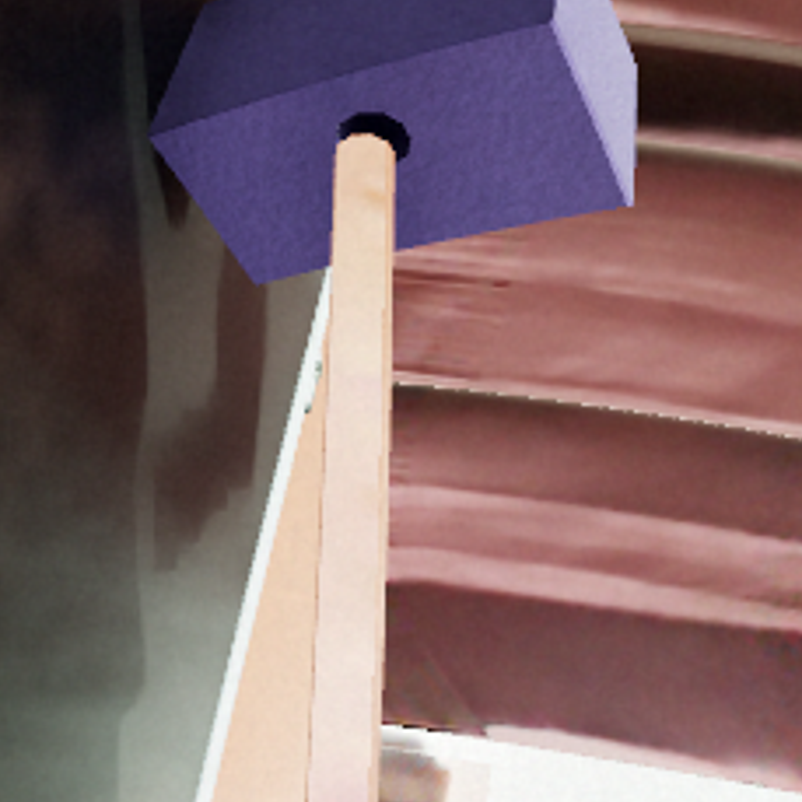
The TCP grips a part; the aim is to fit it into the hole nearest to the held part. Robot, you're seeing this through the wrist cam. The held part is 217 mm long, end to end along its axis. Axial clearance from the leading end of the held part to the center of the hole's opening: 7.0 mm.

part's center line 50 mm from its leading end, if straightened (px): (274, 526)
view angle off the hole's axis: 38 degrees
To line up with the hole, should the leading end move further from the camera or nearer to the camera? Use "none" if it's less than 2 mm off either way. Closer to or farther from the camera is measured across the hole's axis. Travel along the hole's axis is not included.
further
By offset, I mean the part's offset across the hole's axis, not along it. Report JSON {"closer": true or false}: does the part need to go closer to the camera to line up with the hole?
{"closer": false}
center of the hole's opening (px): (373, 140)
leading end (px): (364, 153)
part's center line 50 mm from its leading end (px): (366, 577)
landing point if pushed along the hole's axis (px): (373, 115)
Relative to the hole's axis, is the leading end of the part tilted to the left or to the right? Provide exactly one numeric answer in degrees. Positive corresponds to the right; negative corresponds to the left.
-10
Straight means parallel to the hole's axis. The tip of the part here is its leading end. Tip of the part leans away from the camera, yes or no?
No
